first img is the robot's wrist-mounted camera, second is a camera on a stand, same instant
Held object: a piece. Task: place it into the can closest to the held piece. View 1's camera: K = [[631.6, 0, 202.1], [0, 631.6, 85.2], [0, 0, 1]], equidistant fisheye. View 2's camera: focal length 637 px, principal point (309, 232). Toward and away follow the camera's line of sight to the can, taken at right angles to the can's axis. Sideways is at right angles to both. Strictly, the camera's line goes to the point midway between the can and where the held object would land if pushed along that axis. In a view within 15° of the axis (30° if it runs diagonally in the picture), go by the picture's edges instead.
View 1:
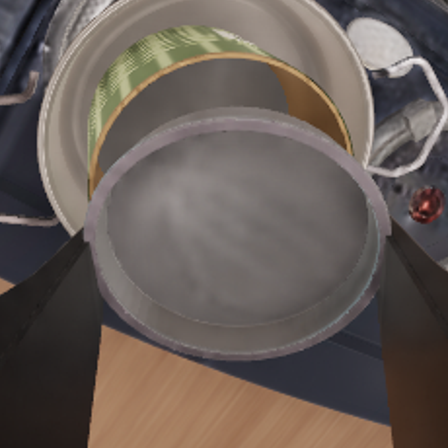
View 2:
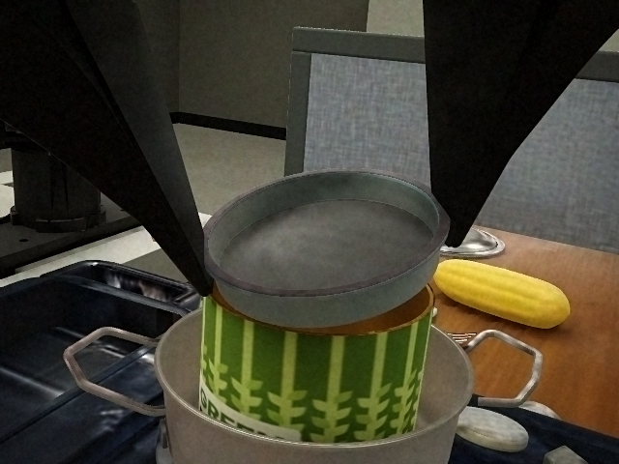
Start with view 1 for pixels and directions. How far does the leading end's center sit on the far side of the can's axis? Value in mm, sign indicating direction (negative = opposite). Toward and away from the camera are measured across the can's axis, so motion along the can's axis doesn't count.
+5.3
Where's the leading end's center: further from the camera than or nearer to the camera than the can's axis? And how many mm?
5.3 mm further
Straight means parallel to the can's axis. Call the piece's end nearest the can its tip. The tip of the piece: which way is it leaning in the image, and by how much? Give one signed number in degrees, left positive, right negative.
-16°
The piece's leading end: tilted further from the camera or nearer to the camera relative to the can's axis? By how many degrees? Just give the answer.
5° nearer
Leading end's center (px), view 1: (237, 227)
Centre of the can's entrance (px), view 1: (226, 187)
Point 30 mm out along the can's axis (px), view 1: (257, 245)
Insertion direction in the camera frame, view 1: [-0.16, -0.21, 0.97]
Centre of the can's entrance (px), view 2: (319, 283)
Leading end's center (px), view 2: (326, 257)
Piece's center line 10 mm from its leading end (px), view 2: (321, 224)
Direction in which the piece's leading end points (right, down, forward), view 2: [0.13, 0.86, 0.50]
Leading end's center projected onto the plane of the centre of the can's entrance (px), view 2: (323, 291)
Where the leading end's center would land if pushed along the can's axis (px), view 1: (228, 210)
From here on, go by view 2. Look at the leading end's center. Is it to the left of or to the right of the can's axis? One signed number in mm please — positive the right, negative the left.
+1.3
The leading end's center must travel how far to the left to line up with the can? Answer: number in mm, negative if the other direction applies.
+1.3
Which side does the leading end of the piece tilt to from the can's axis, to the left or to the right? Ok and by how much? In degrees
11° right
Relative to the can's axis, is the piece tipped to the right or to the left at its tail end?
Left
